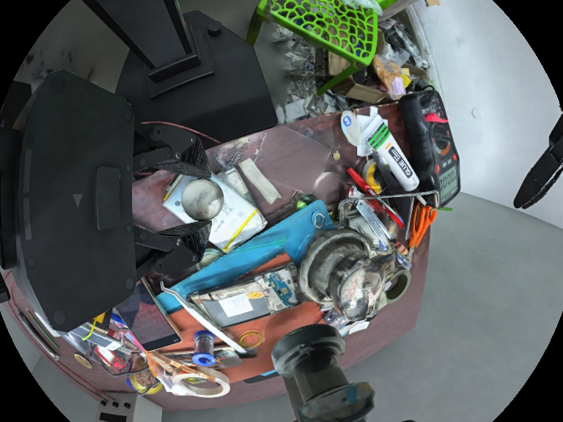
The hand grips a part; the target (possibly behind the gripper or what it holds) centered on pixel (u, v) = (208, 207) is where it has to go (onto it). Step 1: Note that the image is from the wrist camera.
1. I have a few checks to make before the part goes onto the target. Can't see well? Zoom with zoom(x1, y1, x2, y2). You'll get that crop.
zoom(90, 50, 330, 290)
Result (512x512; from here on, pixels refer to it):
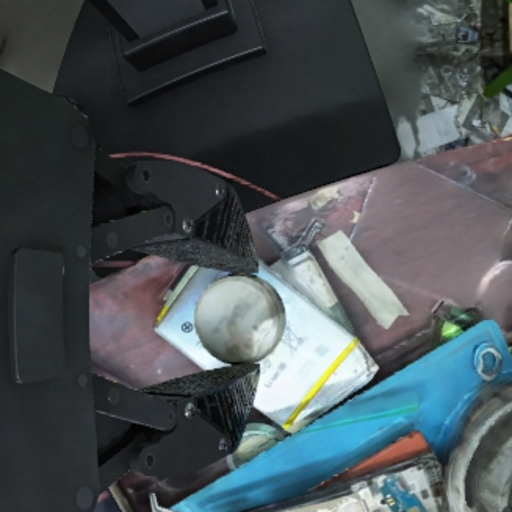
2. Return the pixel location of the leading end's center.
[242, 319]
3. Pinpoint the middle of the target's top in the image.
[253, 335]
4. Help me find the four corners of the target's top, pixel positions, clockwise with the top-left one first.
[225, 230], [358, 340], [282, 428], [152, 330]
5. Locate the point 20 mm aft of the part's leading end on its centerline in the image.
[236, 318]
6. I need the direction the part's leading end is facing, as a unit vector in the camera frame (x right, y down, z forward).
[-0.25, -0.05, 0.97]
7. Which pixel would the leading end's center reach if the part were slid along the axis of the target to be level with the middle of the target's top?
[248, 308]
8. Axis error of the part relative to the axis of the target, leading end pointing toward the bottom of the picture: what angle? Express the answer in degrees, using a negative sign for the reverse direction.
13
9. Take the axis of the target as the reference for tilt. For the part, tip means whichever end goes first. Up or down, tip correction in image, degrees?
Up 13°
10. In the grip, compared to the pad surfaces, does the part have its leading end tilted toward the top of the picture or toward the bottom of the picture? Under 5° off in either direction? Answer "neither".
neither
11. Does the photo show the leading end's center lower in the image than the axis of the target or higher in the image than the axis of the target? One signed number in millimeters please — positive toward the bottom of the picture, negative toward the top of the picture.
-14.7
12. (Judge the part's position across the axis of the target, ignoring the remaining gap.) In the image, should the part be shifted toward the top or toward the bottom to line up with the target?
Toward the bottom
